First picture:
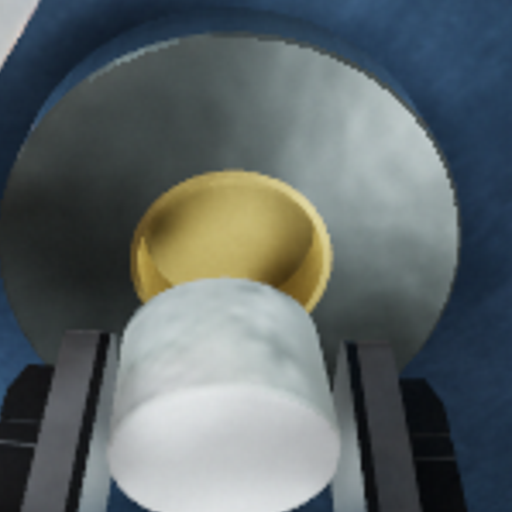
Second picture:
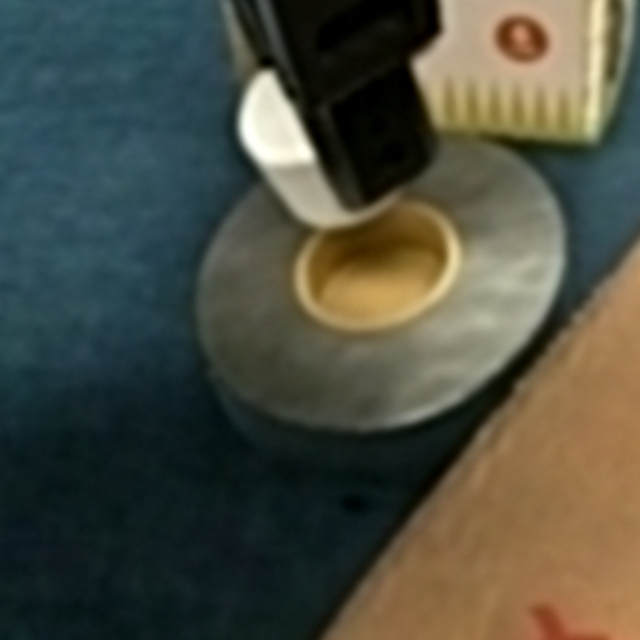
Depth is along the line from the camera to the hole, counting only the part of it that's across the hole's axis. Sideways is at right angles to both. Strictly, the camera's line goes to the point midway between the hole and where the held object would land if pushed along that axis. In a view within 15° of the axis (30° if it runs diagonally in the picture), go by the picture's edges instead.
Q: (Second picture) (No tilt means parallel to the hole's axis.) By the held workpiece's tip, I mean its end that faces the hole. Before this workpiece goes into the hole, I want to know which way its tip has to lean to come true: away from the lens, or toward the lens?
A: Toward the lens
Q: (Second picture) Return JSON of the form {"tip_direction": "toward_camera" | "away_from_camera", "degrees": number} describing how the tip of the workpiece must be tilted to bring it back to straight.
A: {"tip_direction": "toward_camera", "degrees": 4.7}
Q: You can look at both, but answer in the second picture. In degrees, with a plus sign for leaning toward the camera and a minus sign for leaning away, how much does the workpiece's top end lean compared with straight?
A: +4.7°
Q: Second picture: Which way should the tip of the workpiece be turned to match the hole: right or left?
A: Left
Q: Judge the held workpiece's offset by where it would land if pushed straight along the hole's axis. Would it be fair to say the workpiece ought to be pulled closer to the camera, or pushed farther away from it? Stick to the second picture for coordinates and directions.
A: pulled
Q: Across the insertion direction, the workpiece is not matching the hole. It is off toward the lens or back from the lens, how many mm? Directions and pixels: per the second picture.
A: Back from the lens, 2.4 mm.
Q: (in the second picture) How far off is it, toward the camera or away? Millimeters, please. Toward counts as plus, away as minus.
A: -2.4 mm
